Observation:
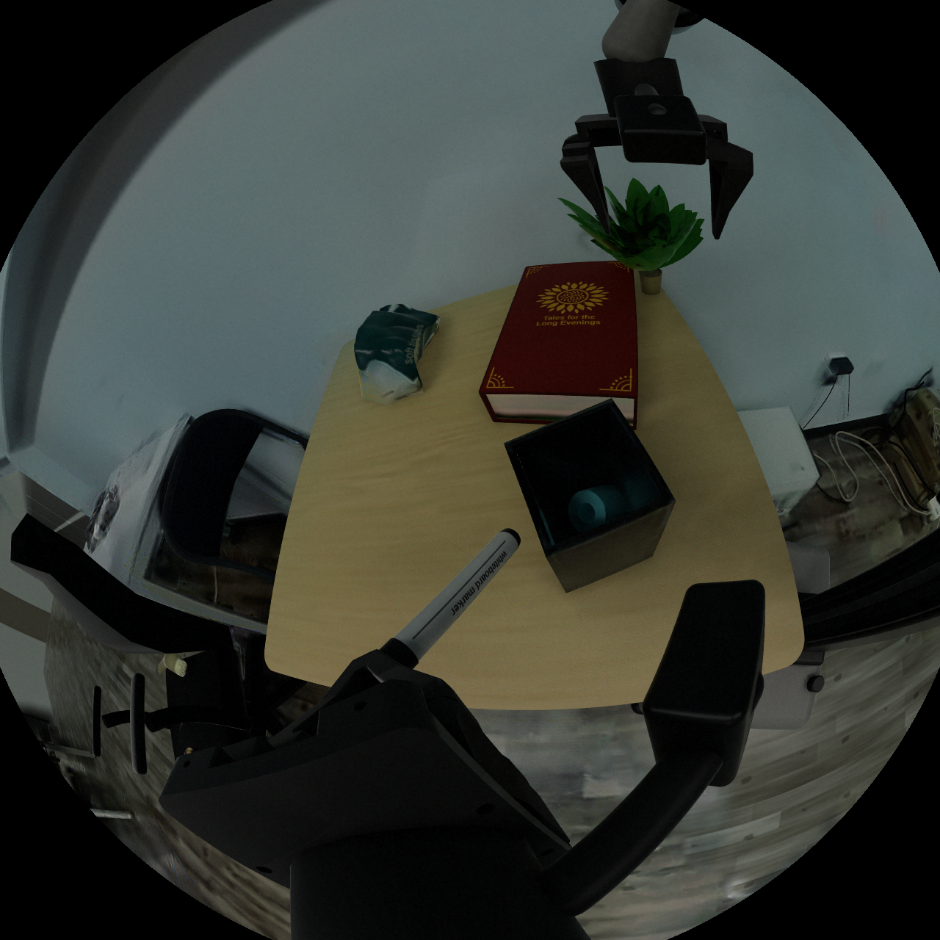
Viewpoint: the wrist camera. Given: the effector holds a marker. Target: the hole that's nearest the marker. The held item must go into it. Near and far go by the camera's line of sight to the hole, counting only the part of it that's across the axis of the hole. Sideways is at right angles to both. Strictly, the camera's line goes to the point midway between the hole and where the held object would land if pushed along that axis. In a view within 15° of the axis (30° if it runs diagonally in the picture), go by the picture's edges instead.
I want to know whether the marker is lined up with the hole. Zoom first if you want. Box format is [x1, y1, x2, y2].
[410, 450, 630, 670]
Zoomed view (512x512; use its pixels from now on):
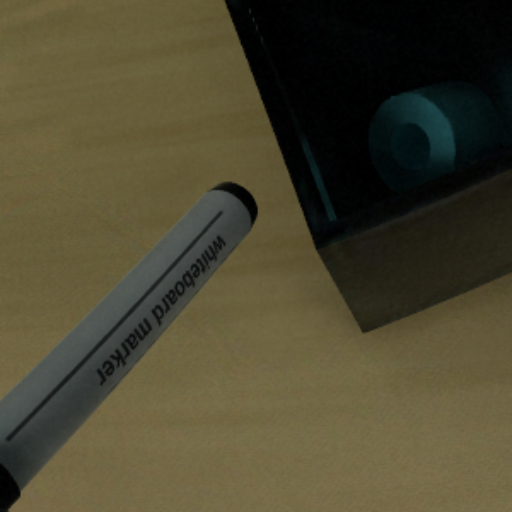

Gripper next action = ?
Swing the marker's back end 22° toward the top of the picture and 8° to the far side, pivoting on its leading end. Move the marker 1 mm toward the bottom of the picture and 3 mm to the far side. Then push it straight in.

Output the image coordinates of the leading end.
(236,202)

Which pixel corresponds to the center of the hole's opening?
(410,146)

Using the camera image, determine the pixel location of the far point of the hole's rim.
(392,152)

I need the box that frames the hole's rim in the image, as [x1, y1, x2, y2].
[390, 122, 430, 169]

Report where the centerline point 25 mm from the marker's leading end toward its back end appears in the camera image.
(190,253)

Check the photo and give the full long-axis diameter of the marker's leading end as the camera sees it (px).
53

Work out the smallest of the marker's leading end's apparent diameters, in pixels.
38

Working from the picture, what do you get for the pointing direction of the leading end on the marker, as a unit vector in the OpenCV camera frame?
[0.55, -0.39, 0.74]

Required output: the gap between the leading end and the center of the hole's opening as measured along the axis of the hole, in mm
91

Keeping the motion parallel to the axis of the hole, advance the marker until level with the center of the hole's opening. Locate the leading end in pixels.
(415,141)
